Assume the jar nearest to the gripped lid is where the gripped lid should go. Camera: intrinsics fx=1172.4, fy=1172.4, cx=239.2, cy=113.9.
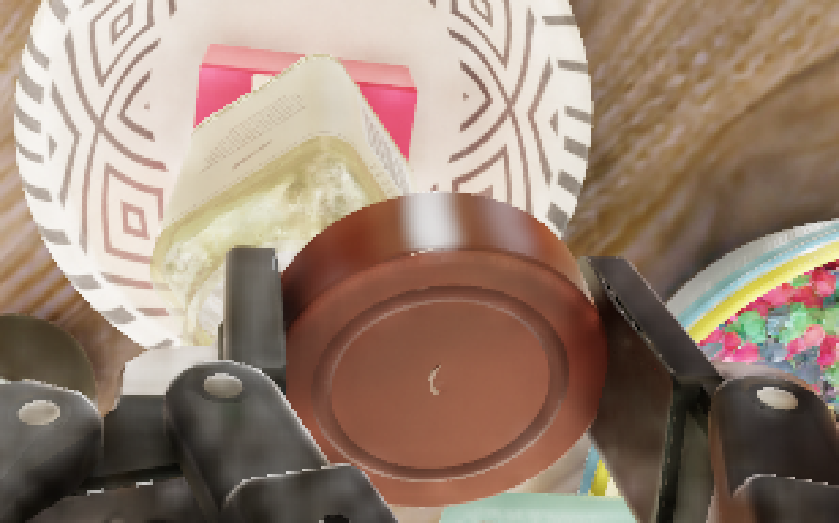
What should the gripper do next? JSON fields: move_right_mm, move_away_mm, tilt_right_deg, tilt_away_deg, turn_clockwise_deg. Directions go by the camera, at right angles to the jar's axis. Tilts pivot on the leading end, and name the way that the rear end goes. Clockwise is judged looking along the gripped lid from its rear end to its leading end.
{"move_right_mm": -18.7, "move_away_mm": 12.0, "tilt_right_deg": -2, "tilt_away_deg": -15, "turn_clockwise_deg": 0}
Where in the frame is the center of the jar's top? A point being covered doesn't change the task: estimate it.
(300, 352)
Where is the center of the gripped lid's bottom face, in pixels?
(425, 326)
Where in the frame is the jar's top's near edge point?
(287, 238)
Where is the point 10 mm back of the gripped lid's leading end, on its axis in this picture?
(436, 376)
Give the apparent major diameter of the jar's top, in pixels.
242
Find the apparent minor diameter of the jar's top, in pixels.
220
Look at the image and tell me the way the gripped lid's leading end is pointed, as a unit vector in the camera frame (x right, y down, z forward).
[-0.01, -0.50, 0.87]
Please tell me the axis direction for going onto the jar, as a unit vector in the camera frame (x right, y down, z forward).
[0.05, -0.26, 0.96]
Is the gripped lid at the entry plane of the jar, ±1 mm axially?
no
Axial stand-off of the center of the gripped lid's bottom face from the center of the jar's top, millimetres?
20 mm
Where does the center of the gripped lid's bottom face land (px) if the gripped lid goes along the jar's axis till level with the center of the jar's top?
(412, 271)
